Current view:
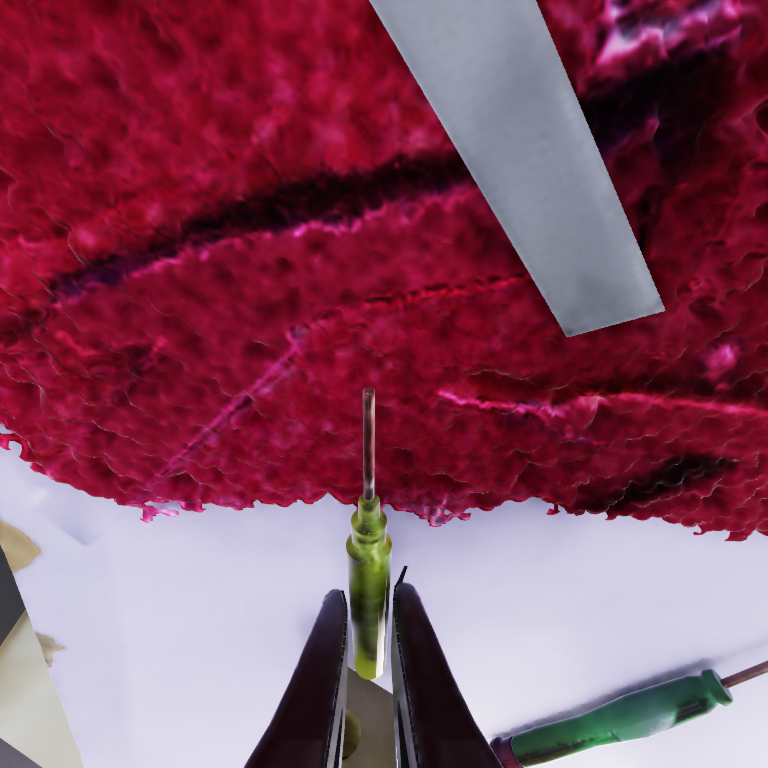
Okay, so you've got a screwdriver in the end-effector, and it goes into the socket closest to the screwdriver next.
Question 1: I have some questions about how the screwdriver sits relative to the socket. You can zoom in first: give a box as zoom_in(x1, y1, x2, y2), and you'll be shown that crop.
zoom_in(220, 498, 490, 768)
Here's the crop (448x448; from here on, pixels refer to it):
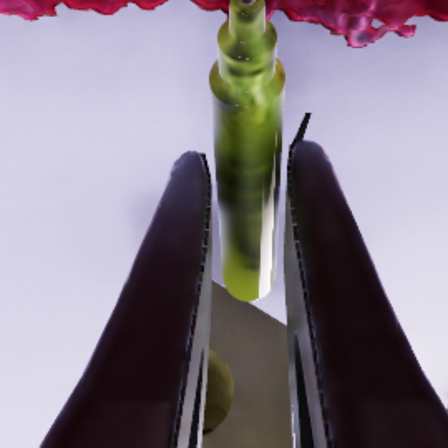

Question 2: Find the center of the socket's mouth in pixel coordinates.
(195, 391)

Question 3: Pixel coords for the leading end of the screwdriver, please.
(249, 274)

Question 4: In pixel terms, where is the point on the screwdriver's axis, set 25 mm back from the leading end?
(248, 182)

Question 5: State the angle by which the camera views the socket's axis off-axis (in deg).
18

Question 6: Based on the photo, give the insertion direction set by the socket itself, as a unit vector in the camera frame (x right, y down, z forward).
[0.00, 0.84, 0.55]

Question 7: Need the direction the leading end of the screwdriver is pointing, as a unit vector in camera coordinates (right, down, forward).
[-0.01, 0.84, 0.55]

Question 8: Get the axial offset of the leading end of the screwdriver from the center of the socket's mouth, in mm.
19.3

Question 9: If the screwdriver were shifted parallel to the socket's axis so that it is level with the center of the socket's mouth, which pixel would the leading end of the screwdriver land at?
(250, 330)

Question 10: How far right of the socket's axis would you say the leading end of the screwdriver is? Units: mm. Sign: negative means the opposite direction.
9.5

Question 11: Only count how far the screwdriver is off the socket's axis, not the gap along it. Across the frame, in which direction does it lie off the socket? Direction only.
right

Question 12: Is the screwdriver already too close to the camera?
No

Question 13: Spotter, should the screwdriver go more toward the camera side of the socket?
Yes

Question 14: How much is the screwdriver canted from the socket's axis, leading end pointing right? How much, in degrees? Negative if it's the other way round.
0

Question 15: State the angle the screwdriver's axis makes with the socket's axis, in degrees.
0
